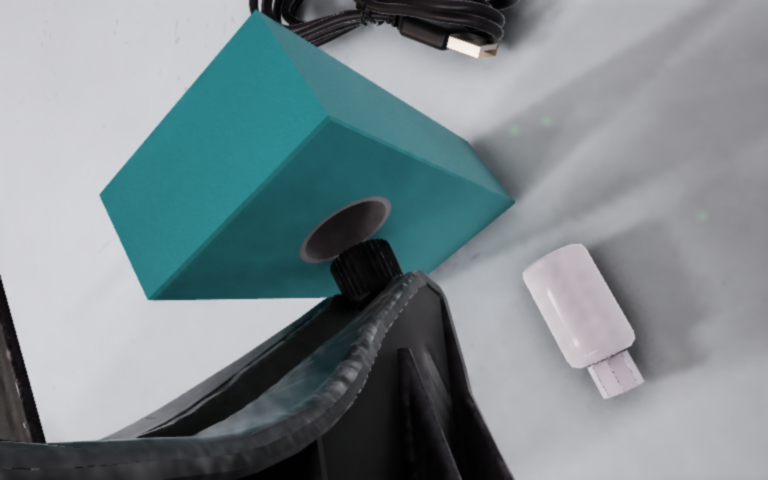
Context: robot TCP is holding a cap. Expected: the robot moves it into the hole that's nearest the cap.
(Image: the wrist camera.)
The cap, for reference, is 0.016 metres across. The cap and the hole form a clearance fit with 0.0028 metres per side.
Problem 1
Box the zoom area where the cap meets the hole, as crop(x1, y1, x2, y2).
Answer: crop(260, 140, 420, 300)
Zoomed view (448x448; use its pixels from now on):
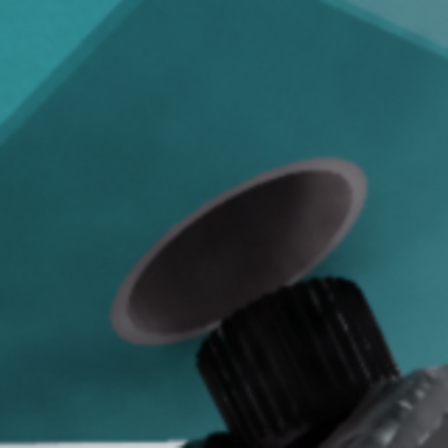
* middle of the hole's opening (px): [242, 255]
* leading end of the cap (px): [277, 324]
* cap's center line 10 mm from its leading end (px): [324, 421]
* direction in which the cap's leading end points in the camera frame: [-0.42, -0.83, 0.37]
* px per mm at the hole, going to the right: 12.0
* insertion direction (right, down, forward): [-0.52, -0.78, 0.35]
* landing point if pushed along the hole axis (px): [258, 294]

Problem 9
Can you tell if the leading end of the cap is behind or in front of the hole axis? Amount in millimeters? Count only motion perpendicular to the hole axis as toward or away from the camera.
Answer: 9.3 mm behind

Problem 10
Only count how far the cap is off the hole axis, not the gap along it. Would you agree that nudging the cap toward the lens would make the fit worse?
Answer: No

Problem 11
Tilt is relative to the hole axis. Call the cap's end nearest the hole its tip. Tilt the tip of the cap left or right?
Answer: Left

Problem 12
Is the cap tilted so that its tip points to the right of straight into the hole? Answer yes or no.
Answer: yes
